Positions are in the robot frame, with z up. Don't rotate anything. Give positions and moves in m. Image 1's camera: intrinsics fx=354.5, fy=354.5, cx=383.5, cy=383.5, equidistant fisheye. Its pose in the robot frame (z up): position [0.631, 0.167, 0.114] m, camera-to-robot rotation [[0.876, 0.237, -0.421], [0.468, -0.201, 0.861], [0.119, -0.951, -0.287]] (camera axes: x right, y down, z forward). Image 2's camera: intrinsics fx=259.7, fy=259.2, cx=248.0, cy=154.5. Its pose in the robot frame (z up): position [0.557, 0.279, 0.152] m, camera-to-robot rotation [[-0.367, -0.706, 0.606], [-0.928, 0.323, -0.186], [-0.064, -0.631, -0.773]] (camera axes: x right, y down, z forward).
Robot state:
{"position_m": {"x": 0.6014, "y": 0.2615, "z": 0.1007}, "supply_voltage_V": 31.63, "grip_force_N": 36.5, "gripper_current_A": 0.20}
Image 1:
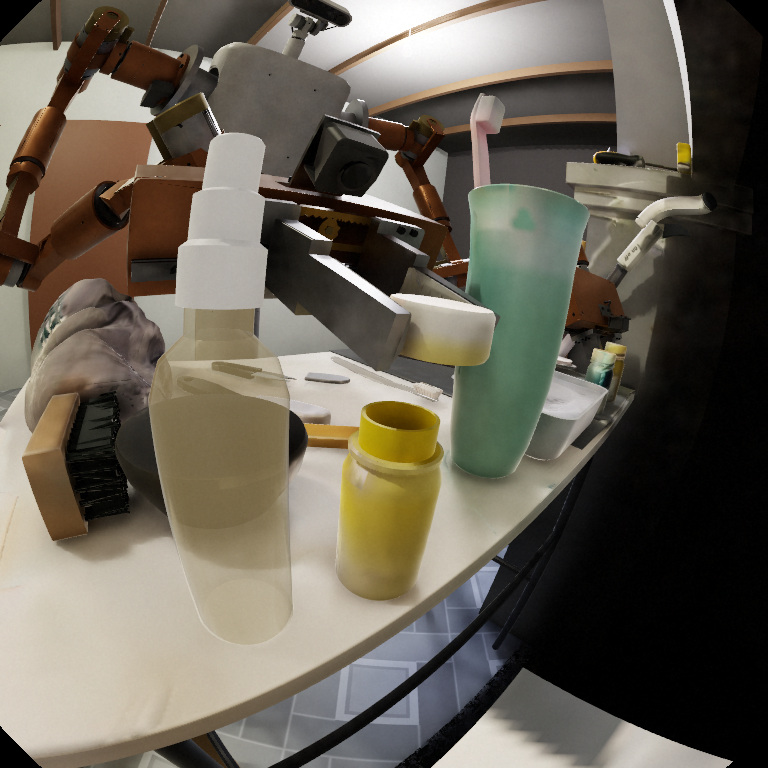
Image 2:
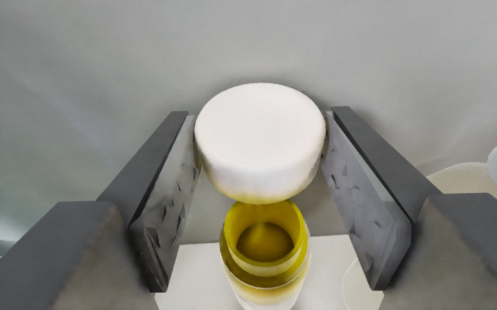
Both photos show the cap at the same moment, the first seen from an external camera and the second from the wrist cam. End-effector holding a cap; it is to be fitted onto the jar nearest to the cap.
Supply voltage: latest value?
31.63 V

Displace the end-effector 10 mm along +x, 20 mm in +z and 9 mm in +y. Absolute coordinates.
{"x": 0.6114, "y": 0.2705, "z": 0.1207}
